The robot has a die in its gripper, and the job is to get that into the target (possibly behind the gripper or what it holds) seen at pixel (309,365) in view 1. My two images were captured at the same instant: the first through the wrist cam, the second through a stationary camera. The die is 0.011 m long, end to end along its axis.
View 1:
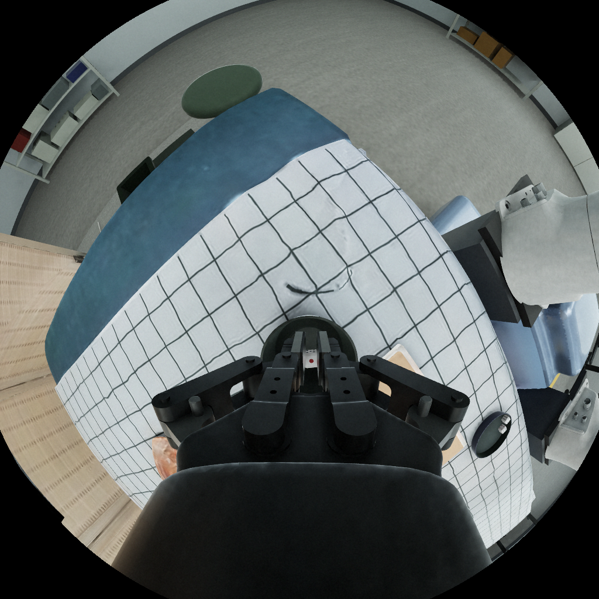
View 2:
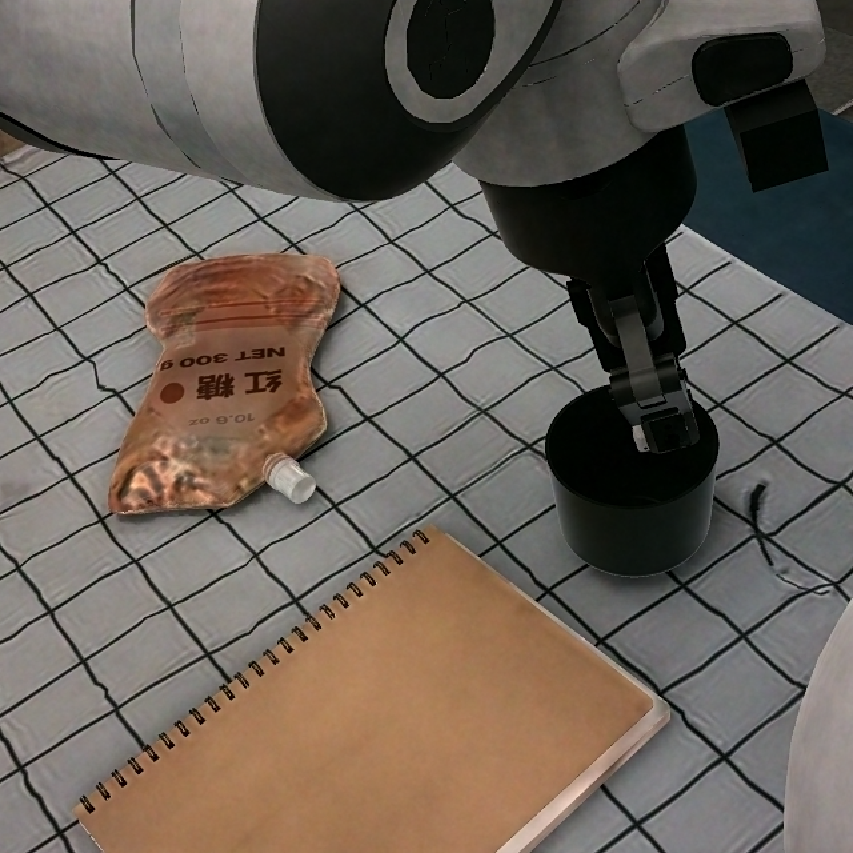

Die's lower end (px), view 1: [311, 356]
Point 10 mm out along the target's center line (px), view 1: [309, 369]
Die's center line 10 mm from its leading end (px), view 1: [311, 360]
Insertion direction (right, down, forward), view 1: [0.04, 0.00, 1.00]
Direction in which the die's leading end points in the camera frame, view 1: [0.06, -0.05, 1.00]
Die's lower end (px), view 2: [648, 443]
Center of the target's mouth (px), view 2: [631, 443]
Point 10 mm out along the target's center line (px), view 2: [630, 427]
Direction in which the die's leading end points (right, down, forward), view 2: [0.18, 0.69, 0.70]
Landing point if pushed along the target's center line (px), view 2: [648, 444]
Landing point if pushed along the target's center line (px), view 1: [311, 355]
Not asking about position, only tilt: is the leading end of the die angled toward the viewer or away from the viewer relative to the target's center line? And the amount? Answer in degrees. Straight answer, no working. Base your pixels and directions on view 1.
Toward, 3°
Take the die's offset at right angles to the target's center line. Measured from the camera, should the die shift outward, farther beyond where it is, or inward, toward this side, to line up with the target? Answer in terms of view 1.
Outward
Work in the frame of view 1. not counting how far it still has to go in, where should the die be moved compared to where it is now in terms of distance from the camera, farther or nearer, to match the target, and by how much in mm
farther, 7.2 mm
